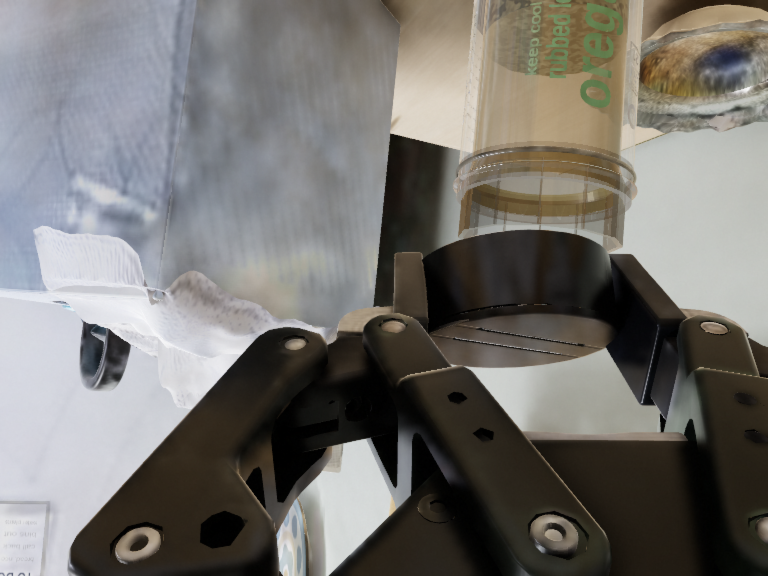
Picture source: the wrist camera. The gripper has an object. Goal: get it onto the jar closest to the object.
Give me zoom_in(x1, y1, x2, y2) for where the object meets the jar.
zoom_in(270, 30, 630, 390)
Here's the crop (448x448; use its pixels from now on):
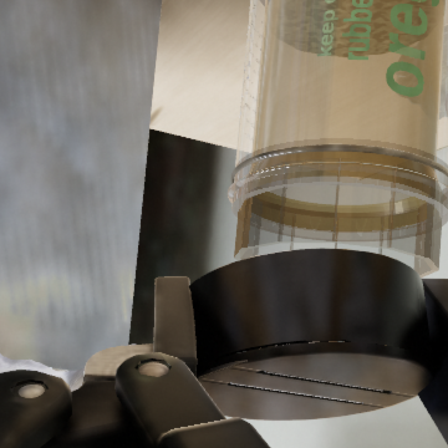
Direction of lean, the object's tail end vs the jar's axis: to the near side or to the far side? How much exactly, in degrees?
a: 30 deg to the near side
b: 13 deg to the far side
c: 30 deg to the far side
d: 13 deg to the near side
d
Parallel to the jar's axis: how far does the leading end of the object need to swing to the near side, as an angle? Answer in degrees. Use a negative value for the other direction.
13
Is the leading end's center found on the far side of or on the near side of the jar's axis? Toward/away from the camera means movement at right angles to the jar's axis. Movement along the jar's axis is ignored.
near side
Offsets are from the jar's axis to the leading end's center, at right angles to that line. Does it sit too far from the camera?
No.
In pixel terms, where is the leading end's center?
(297, 300)
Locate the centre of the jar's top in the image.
(333, 264)
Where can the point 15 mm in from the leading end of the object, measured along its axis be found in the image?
(303, 369)
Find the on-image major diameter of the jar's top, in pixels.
204 px
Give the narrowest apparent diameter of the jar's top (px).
41 px
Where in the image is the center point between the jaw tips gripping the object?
(294, 315)
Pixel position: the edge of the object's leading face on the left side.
(179, 309)
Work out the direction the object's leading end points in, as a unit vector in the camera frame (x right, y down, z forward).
[-0.01, -0.93, 0.36]
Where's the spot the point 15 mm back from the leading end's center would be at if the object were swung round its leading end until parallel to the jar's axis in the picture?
(291, 372)
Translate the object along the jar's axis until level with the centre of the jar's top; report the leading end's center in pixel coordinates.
(301, 253)
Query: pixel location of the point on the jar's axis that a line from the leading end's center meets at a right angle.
(329, 309)
